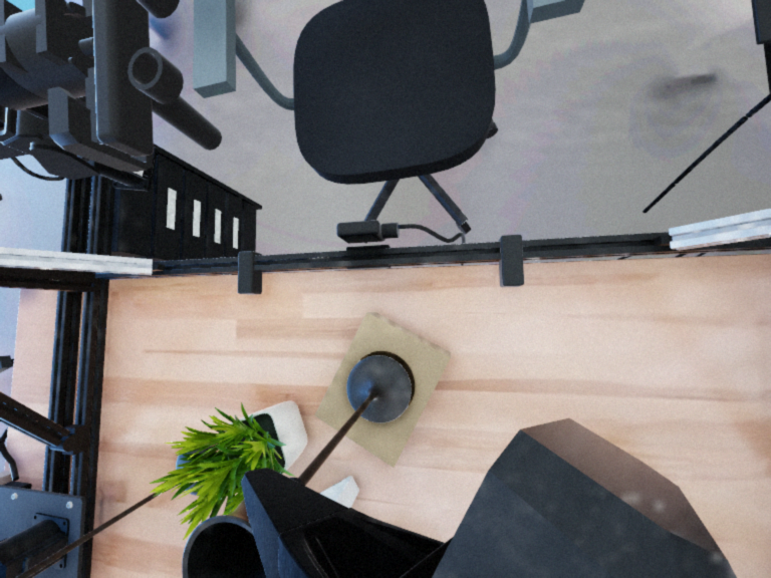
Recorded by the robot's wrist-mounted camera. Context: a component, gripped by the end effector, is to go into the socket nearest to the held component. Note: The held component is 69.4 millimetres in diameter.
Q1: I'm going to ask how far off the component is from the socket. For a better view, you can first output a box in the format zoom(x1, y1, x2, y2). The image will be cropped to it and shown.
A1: zoom(250, 300, 470, 520)
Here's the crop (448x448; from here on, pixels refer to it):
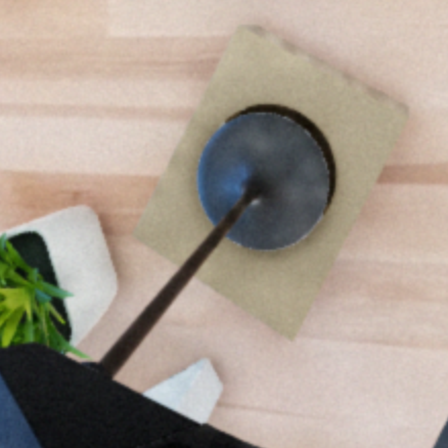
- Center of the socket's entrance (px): (269, 172)
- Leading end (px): (262, 179)
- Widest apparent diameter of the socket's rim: 139 px
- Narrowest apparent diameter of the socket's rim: 129 px
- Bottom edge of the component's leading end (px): (262, 247)
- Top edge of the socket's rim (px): (269, 103)
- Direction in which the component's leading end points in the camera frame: [0.18, 0.07, 0.98]
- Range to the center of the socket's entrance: 33.5 cm
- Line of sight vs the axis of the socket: 18.0°
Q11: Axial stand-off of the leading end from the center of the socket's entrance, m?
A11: Can't tell exactly from this far: probably 0.0000 to 0.0170 m. A closer look would help.
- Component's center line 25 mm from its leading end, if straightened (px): (251, 192)
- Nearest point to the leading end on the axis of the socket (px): (268, 172)
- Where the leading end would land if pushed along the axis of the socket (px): (263, 179)
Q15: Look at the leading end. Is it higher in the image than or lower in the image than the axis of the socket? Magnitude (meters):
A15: 0.0037 m lower
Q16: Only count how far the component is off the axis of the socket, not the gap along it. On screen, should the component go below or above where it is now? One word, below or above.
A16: above
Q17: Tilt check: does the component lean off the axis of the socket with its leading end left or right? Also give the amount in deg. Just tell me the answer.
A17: 1.2° left
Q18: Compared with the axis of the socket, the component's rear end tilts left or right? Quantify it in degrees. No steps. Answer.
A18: 1.2° right
